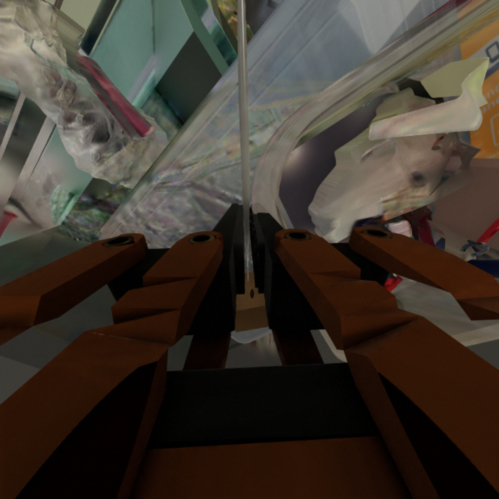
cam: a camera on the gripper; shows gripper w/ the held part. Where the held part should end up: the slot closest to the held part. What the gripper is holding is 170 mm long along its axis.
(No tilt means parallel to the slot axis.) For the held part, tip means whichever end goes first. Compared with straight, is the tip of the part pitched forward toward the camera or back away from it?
The tip is pitched forward toward the camera.
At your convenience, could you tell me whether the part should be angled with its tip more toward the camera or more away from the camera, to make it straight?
Away
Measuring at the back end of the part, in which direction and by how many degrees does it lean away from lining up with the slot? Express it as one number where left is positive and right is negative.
-14°
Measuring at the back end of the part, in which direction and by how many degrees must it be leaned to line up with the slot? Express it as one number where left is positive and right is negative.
+14°
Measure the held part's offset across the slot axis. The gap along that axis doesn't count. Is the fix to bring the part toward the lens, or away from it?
Toward the lens, 2 mm.
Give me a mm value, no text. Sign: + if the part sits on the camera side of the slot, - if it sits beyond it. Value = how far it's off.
-2
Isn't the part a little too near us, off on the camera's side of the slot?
No
